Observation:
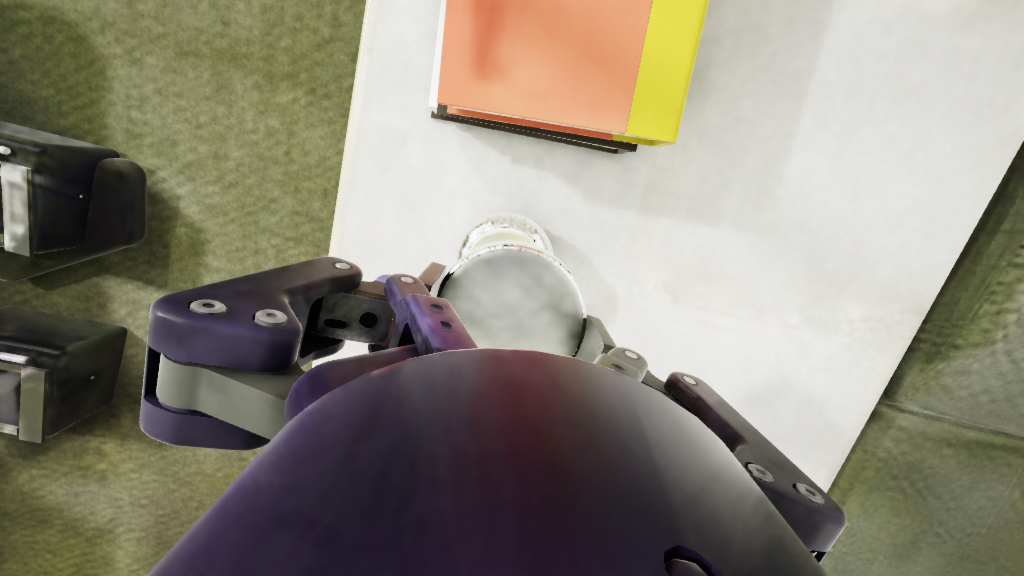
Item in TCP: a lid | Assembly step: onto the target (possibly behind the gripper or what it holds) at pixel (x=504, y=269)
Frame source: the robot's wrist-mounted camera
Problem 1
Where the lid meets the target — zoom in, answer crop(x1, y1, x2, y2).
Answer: crop(350, 160, 680, 490)
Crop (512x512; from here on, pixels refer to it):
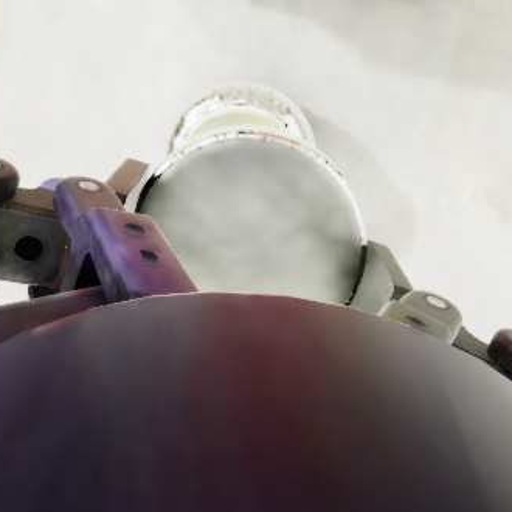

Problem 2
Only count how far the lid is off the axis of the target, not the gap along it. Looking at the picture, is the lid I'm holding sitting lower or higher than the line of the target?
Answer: higher

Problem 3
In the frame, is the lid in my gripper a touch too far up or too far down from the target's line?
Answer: up
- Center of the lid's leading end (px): (247, 236)
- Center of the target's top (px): (239, 170)
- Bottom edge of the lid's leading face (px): (247, 339)
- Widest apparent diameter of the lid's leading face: 225 px
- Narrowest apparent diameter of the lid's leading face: 213 px
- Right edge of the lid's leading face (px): (359, 236)
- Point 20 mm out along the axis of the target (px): (239, 180)
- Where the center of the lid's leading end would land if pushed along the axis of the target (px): (246, 145)
